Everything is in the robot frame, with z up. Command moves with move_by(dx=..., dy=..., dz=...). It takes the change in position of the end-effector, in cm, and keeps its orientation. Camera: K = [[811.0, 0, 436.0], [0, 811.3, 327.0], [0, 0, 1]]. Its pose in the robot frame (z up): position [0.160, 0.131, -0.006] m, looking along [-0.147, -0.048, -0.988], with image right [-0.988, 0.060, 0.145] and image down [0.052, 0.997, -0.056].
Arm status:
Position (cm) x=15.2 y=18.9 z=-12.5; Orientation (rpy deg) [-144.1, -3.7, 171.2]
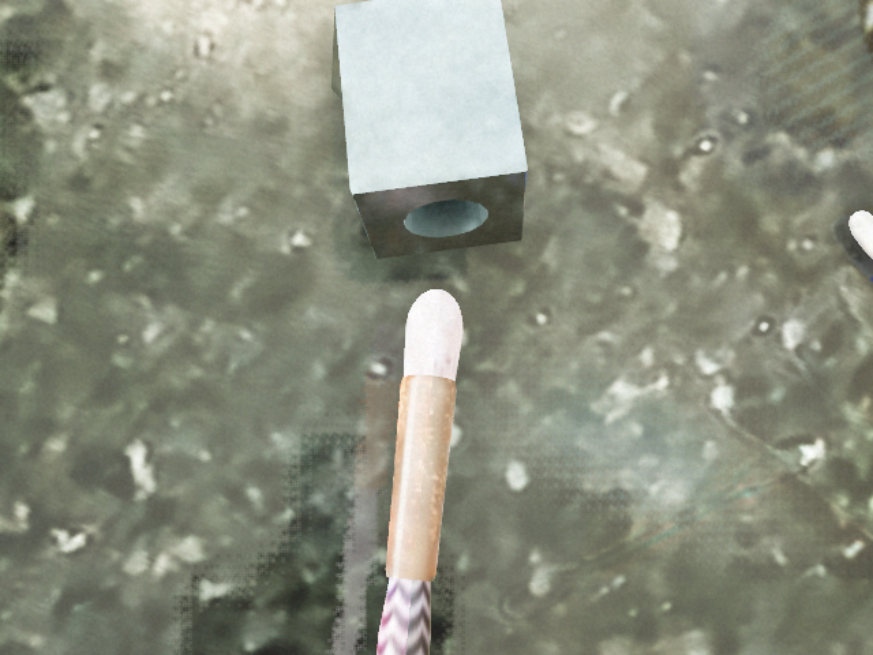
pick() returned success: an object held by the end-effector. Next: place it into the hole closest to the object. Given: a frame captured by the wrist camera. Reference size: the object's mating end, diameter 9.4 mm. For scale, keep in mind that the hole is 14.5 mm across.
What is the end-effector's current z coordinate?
-12.5 cm

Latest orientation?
[-144.1, -3.7, 171.2]
